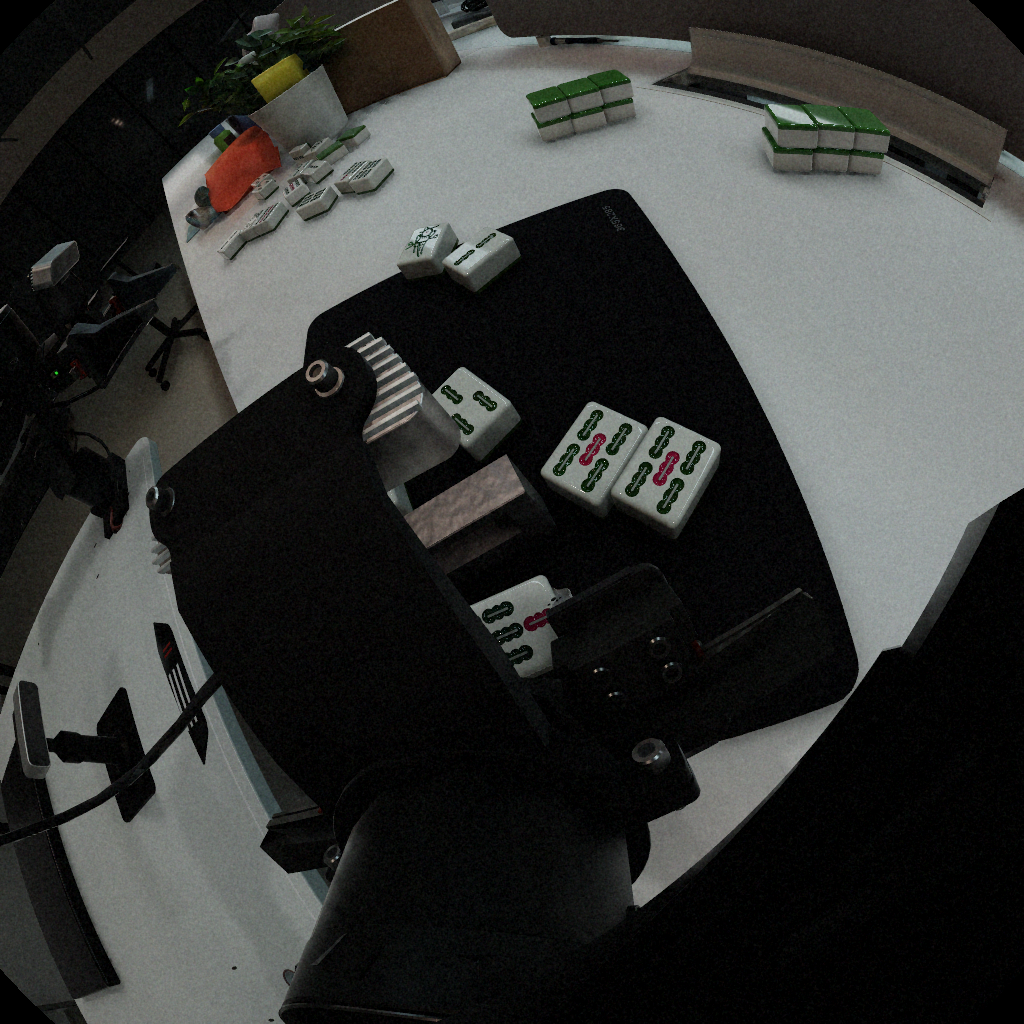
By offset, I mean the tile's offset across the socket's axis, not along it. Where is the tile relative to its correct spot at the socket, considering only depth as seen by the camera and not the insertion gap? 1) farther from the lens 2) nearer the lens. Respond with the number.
2

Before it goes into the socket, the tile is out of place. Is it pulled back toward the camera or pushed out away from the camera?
Pulled back

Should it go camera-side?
No.
